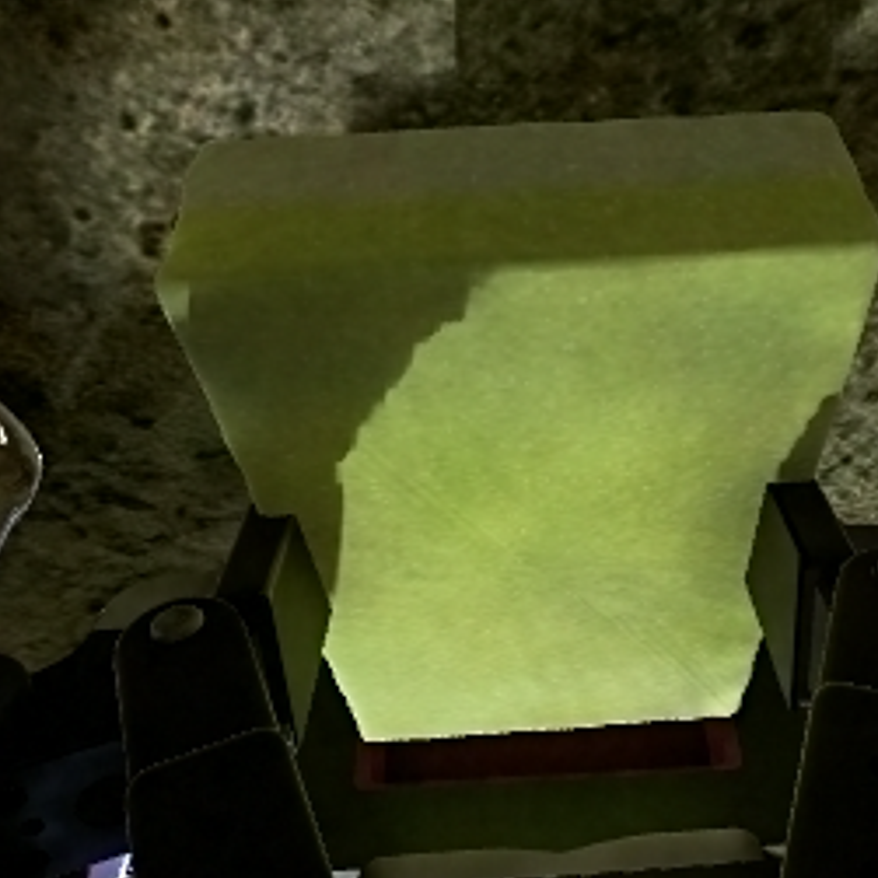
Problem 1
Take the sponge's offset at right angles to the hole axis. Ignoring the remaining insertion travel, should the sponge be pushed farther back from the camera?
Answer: Yes.
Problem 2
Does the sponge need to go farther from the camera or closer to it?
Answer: Farther from the camera, by 3.7 mm.
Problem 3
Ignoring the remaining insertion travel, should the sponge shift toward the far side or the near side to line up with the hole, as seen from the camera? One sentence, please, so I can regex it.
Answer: It should shift toward the far side.
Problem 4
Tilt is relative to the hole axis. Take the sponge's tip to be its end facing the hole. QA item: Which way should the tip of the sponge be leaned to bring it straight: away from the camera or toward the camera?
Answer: The tip should be leaned 8° toward the camera.
